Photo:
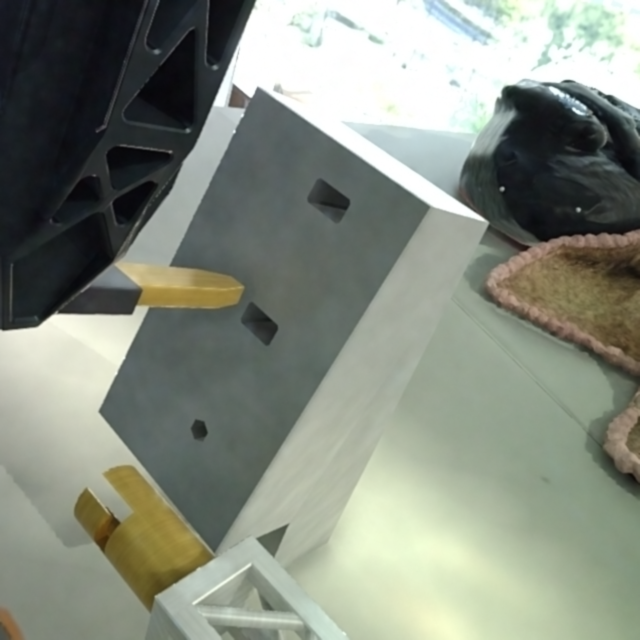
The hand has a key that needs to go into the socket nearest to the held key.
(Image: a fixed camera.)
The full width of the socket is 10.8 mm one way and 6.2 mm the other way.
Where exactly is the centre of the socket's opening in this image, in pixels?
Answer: (259, 323)
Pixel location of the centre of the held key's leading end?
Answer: (234, 290)
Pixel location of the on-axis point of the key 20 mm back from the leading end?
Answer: (172, 286)
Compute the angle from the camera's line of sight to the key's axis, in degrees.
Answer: 40
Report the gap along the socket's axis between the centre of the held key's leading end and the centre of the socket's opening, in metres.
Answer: 0.0063
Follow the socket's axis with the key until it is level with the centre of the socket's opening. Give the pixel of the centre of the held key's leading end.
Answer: (251, 290)
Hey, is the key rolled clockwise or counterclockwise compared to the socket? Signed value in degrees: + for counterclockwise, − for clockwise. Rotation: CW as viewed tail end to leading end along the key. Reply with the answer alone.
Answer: 5
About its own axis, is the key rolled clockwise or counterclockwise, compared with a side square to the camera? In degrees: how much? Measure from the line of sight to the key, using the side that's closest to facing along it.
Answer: 28 degrees clockwise
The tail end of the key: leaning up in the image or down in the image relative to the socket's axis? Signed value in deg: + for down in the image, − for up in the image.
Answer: -1
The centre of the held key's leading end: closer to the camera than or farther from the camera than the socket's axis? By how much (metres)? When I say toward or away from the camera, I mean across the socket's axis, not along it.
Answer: 0.0023 m farther
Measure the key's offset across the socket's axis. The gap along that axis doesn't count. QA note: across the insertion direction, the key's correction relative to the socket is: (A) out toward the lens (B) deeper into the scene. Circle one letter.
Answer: A
